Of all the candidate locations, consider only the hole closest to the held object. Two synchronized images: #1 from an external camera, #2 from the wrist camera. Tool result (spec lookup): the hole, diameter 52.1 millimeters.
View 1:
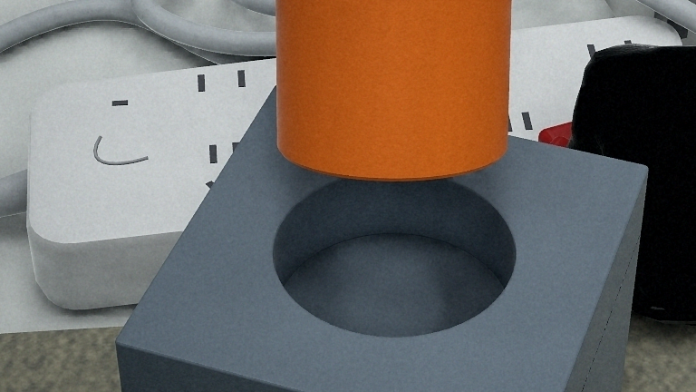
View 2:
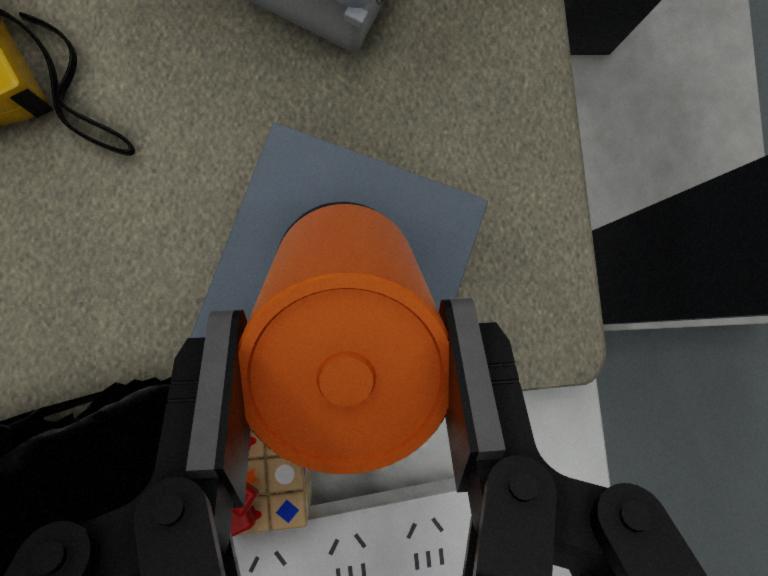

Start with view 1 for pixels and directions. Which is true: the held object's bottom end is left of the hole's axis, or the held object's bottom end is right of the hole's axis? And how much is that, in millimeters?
1 mm left

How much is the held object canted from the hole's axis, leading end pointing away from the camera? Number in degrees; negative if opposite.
-23

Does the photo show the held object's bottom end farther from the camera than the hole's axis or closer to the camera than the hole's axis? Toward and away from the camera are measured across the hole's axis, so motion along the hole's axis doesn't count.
farther

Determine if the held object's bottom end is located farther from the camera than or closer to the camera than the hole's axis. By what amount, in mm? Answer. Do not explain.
5 mm farther
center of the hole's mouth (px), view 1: x=394, y=249
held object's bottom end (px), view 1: x=392, y=146
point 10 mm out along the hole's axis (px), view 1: x=394, y=215
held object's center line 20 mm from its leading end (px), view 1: x=393, y=54
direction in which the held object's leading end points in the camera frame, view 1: [0.00, 0.95, 0.31]
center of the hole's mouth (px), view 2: x=343, y=268
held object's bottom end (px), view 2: x=345, y=273
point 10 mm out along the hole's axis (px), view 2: x=343, y=264
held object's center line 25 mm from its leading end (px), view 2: x=345, y=296
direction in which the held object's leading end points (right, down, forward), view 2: [-0.07, -0.31, 0.95]
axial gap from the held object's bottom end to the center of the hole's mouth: 25 mm
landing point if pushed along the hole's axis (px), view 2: x=344, y=280
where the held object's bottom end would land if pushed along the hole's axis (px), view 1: x=391, y=234
